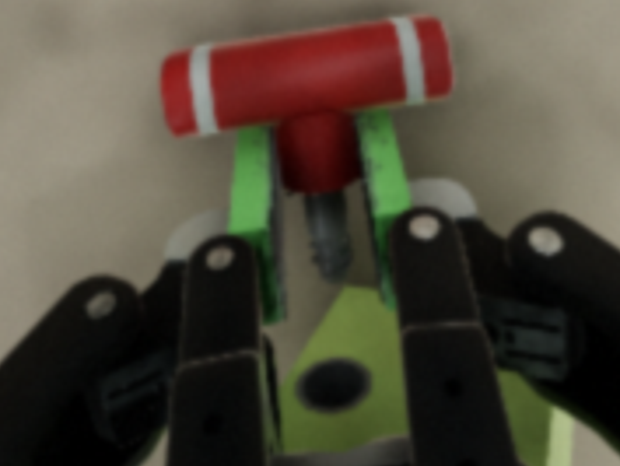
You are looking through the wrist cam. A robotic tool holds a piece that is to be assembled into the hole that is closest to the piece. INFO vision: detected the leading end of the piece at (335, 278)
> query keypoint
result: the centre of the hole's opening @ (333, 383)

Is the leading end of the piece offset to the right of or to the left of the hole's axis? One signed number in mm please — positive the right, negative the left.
3
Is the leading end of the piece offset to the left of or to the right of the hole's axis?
Right
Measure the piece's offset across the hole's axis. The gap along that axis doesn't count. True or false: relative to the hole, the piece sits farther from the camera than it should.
True
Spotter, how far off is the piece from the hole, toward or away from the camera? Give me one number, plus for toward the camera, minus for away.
-10 mm
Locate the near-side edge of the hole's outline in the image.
(336, 407)
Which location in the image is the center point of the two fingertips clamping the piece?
(318, 145)
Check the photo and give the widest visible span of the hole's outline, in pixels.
63 px
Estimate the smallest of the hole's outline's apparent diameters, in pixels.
45 px
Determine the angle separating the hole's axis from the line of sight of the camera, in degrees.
55°
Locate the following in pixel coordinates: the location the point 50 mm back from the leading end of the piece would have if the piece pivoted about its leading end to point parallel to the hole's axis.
(309, 60)
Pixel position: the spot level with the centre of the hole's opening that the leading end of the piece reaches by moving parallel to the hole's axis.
(343, 351)
